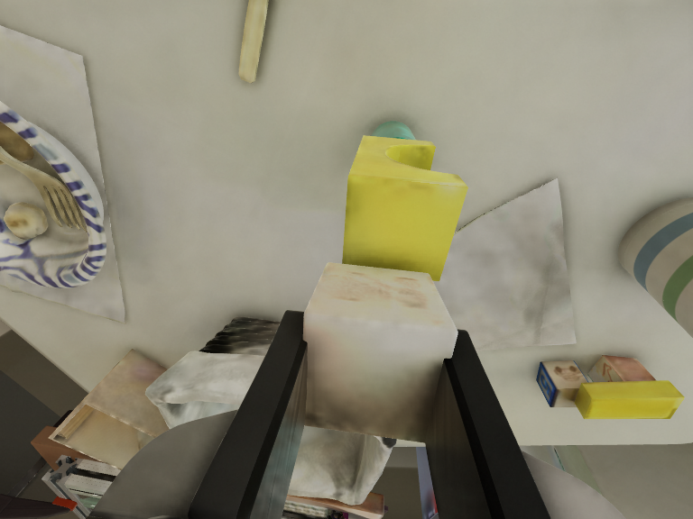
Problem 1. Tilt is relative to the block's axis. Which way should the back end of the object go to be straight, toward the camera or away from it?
Away from the camera, by 13°.
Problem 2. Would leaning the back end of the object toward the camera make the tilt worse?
Yes
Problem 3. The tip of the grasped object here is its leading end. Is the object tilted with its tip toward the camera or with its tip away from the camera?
It's tilted 13° with its tip away from the camera.
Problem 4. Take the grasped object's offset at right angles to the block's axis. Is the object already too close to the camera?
No
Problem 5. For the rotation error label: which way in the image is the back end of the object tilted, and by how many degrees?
Right, 2°
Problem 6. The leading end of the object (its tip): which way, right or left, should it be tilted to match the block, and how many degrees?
Right, 2°
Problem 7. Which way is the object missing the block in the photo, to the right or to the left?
It's missing it to the left.
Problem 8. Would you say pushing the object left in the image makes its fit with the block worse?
Yes
